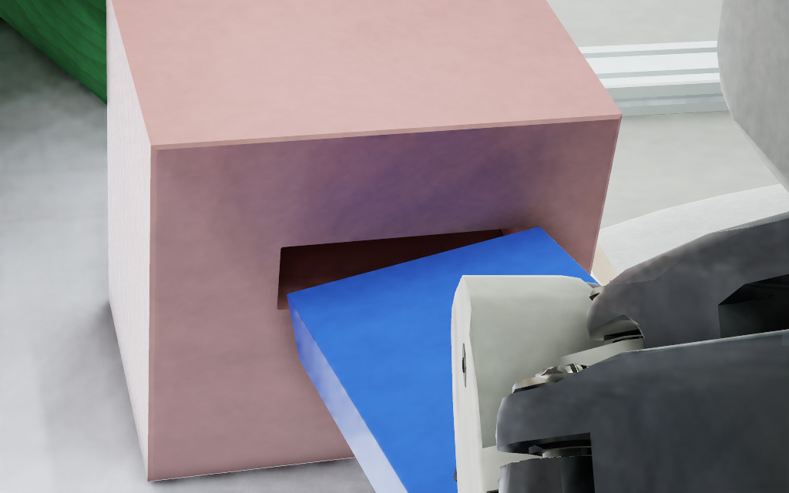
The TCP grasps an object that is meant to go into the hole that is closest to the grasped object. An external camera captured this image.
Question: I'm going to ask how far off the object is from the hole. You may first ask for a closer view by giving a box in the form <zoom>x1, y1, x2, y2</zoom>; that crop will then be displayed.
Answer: <zoom>250, 30, 670, 450</zoom>
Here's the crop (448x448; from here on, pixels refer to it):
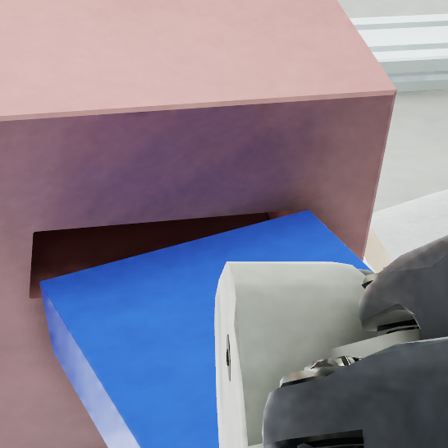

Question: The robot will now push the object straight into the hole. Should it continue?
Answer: No. Tilt the object's tail end 7° left and 13° away from the camera, pivoting on its leading end. Roll it 10° clockwise, as seen from its tail end. Move the object 1 mm towards the camera. Then push it straight in.

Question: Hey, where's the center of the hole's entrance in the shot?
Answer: [170, 253]

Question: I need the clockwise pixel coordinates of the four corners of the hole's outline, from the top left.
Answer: [33, 231], [309, 208], [297, 273], [28, 298]

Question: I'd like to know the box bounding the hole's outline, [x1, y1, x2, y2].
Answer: [28, 208, 309, 298]

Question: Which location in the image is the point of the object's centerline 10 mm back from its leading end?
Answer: [199, 302]

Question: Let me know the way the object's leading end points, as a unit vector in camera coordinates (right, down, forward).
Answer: [-0.29, -0.36, 0.89]

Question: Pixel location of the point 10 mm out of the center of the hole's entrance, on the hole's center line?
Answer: [185, 288]

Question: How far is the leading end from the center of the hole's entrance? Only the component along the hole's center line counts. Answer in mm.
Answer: 7 mm

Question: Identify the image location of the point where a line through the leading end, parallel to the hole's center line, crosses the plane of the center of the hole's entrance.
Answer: [171, 255]

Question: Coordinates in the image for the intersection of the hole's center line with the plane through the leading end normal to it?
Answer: [180, 278]
